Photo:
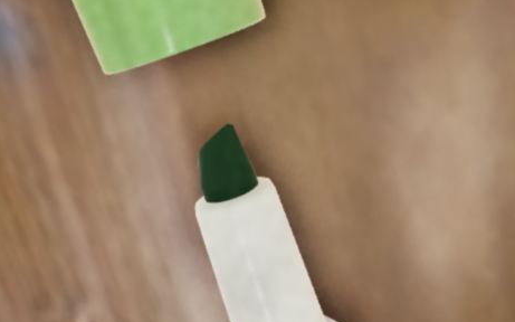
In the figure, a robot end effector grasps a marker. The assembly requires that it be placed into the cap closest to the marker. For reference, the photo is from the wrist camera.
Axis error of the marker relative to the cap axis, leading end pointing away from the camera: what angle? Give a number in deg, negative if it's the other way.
0
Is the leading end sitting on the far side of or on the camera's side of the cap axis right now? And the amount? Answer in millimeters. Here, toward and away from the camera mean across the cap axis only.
Can't tell exactly from this view: probably between 9.0 mm to the camera's side and 2.0 mm to the far side. A closer look or another angle would help.
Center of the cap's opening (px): [185, 45]
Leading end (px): [216, 125]
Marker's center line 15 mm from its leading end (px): [266, 268]
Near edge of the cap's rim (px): [186, 49]
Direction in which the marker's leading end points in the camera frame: [-0.31, -0.92, -0.24]
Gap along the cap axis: 7.7 mm
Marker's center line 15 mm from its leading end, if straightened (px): [268, 267]
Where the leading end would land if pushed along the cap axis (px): [187, 46]
